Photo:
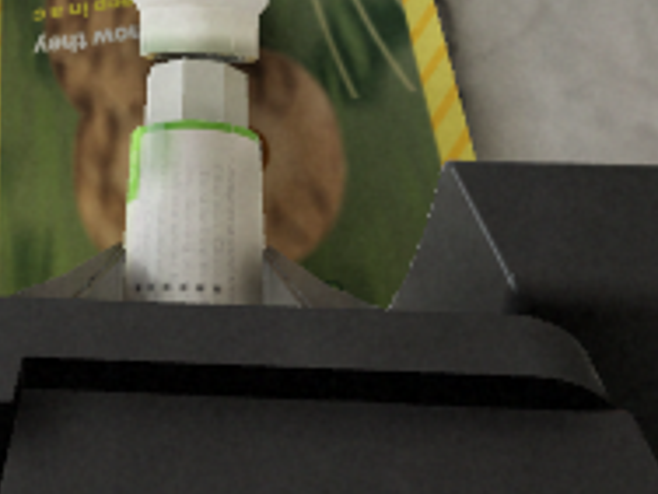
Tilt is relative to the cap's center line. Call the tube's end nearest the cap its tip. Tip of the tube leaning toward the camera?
No
